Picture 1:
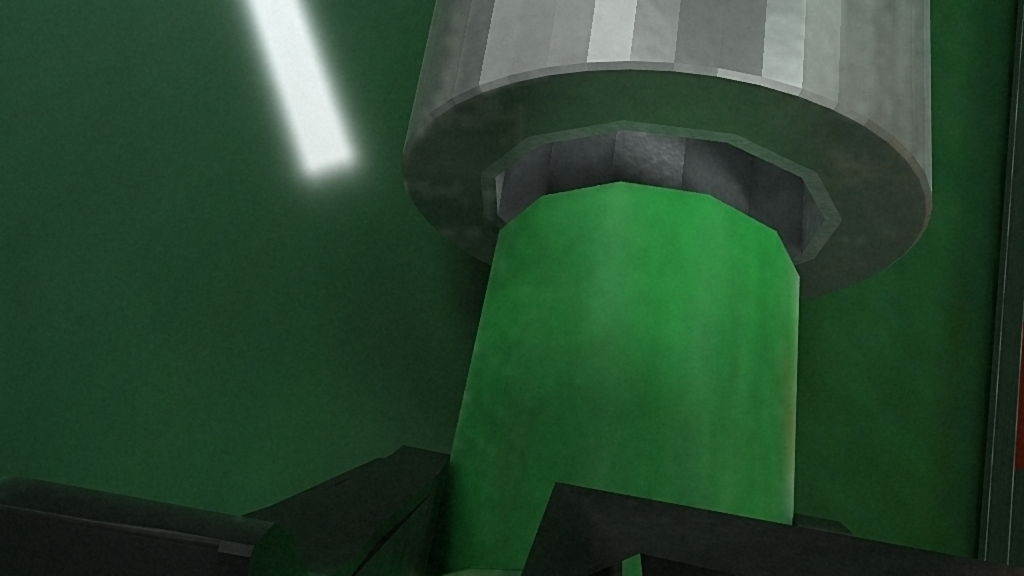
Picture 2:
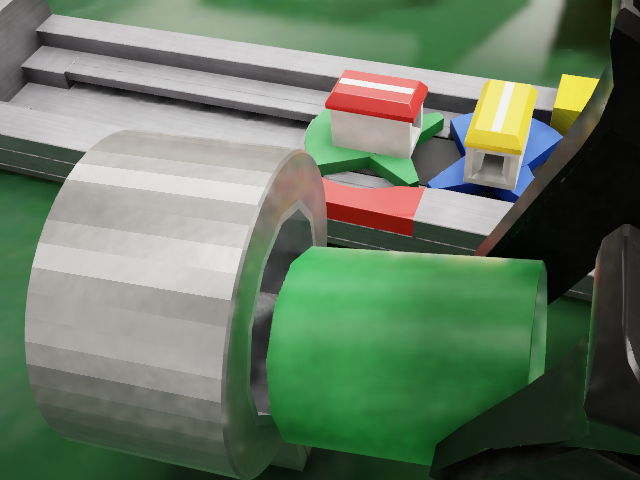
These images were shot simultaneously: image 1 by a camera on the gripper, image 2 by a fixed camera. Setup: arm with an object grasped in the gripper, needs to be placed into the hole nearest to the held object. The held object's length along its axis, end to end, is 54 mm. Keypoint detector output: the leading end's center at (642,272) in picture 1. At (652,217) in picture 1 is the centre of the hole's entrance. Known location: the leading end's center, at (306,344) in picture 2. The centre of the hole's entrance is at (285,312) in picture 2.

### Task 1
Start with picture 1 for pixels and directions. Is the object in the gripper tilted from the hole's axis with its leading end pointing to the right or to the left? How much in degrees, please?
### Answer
right, 1 degree

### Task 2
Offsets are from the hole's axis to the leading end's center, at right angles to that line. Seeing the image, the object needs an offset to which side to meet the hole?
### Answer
The right

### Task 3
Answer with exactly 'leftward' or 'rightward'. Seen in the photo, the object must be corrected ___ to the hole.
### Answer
rightward

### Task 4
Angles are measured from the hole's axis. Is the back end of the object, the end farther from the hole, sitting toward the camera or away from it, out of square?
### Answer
Toward the camera

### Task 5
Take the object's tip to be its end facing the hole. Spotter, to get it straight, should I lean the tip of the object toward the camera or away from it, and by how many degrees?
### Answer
Toward the camera, 9°

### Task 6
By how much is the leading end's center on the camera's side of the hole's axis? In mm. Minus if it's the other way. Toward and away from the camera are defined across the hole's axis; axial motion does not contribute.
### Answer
-12

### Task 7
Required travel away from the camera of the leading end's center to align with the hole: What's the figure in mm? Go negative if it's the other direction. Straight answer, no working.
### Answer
-12
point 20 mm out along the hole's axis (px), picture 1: (639,345)
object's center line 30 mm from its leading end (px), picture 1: (620,450)
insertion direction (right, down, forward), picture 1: [0.15, -0.92, 0.36]
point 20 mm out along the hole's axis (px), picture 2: (370,327)
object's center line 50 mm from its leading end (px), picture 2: (519,367)
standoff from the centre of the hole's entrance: 4 mm
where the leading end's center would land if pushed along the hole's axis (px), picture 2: (291,341)
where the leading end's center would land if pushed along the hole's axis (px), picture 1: (644,250)

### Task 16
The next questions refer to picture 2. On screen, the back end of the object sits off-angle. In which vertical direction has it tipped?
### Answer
Up
